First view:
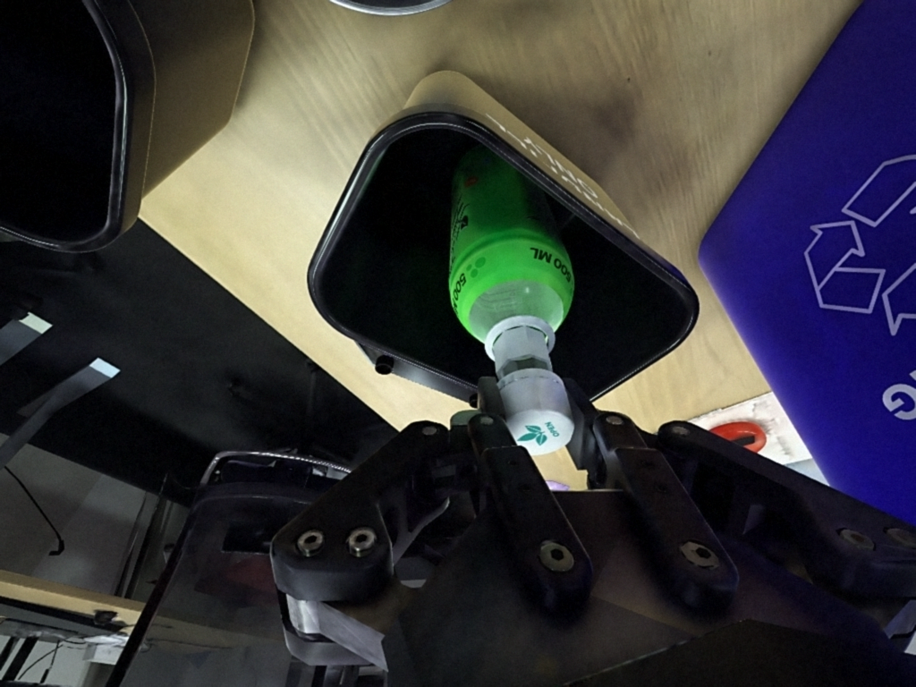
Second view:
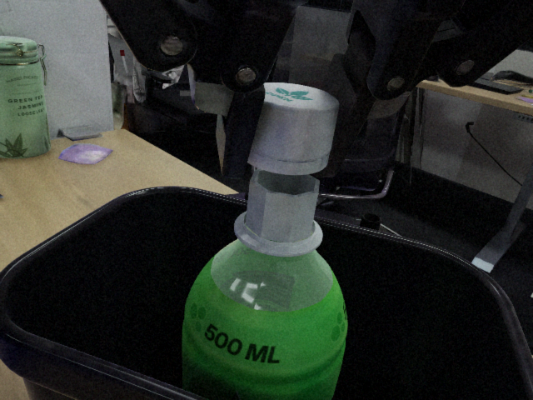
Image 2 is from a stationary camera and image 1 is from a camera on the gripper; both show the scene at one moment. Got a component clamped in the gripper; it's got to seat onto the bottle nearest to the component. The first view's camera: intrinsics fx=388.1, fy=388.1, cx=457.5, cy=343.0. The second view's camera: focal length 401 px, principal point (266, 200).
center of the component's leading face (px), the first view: (527, 392)
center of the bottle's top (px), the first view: (524, 374)
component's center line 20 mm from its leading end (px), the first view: (535, 433)
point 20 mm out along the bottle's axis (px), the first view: (531, 413)
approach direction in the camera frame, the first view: [0.00, -0.69, 0.72]
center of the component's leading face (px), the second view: (284, 156)
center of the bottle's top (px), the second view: (285, 180)
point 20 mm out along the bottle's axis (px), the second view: (294, 122)
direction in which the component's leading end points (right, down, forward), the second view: [-0.11, 0.87, 0.49]
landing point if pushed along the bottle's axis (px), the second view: (281, 177)
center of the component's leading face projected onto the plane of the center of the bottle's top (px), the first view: (525, 378)
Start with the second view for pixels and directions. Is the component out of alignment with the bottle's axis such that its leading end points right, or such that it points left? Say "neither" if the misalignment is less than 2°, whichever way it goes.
neither
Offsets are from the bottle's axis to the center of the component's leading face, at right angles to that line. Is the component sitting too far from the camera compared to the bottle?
Yes
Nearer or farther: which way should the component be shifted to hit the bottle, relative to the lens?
Nearer
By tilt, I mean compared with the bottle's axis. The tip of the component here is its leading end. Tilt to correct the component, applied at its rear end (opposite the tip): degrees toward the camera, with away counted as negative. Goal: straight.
-2.2°
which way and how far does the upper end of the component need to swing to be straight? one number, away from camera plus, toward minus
+2.2°
